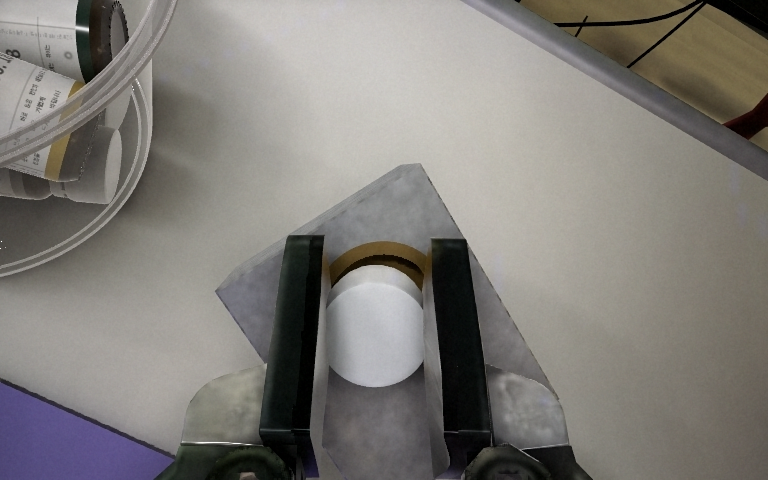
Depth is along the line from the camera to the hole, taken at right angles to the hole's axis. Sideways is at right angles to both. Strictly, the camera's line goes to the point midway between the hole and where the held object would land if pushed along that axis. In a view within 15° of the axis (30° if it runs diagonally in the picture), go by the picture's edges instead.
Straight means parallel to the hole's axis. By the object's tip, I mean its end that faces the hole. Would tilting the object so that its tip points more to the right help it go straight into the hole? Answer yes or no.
no

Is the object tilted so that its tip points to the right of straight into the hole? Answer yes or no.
yes

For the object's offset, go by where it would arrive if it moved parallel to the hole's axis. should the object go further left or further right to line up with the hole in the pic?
further right

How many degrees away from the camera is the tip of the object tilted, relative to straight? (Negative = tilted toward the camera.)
-3°

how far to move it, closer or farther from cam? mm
farther, 1.1 mm
